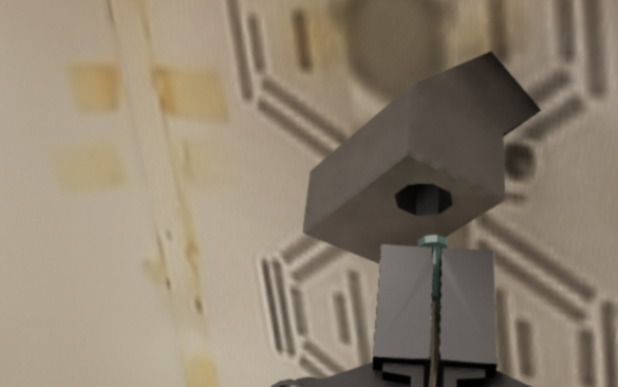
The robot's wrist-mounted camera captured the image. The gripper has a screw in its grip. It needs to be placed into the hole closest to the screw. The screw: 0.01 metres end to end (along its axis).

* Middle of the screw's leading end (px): (432, 239)
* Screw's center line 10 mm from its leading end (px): (435, 298)
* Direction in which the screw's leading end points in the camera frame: [0.00, -0.87, 0.50]

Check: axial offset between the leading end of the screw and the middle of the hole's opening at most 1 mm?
No
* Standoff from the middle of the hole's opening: 7 mm
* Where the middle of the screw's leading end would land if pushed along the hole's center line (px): (433, 201)

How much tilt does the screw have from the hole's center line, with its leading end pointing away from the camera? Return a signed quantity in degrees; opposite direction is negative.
-4.9

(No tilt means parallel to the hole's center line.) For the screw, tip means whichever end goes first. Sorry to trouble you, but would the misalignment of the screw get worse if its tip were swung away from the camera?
No

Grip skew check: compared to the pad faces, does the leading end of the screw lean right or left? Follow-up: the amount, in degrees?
Left, 4.3 degrees

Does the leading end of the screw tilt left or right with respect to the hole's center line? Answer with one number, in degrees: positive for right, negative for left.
-3.9

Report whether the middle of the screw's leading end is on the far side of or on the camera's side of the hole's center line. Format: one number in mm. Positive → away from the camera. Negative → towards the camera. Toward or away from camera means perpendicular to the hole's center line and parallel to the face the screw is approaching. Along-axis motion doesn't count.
0
